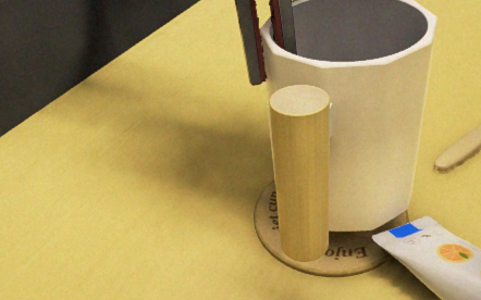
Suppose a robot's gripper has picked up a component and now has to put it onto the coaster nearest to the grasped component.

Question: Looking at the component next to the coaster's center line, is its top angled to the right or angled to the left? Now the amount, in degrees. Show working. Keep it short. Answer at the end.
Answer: Leading end at (343, 181)
50 mm back along its center line: (344, 116)
If it were straight, that would be at (345, 115)
The difference has a component of 1.0 px to the left
At about 1.84 px/mm, that's 1.0 / 1.84 = 0.5 mm
Its top leans asin(0.5 / 50) = 1° that way, so its leading end points to the right
So: 1° left
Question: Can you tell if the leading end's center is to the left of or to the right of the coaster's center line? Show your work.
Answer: Leading end at (343, 181), coaster at (329, 210)
Gap along the axis ≈ 24.5 mm
Pushed straight on, it lands at (342, 209)
Its miss has a component of 12.9 px to the right
Scale that way ≈ 1.56 px/mm
Offset = 12.9 / 1.56 = 8.3 mm
So: Right
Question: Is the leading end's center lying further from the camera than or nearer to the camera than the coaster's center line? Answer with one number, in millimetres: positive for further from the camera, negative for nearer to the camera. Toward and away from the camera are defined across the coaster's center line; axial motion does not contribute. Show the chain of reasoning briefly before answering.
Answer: Leading end at (343, 181), coaster at (329, 210)
Gap along the axis ≈ 24.5 mm
Pushed straight on, it lands at (342, 209)
Its miss has a component of 1.8 px further from the camera
Scale that way ≈ 1.1 px/mm
Offset = 1.8 / 1.1 = 1.6 mm
So: 1.6
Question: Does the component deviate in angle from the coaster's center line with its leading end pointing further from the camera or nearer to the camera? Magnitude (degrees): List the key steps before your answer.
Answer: Leading end at (343, 181)
50 mm back along its center line: (344, 116)
If it were straight, that would be at (345, 115)
The difference has a component of 0.9 px nearer to the camera
At about 1.02 px/mm, that's 0.9 / 1.02 = 0.9 mm
Its top leans asin(0.9 / 50) = 1° that way, so its leading end points further from the camera
So: 1° further
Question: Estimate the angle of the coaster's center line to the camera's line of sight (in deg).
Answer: 44
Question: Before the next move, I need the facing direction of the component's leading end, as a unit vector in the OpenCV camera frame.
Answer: [0.12, 0.77, 0.63]
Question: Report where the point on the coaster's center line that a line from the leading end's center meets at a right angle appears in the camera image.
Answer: (329, 183)
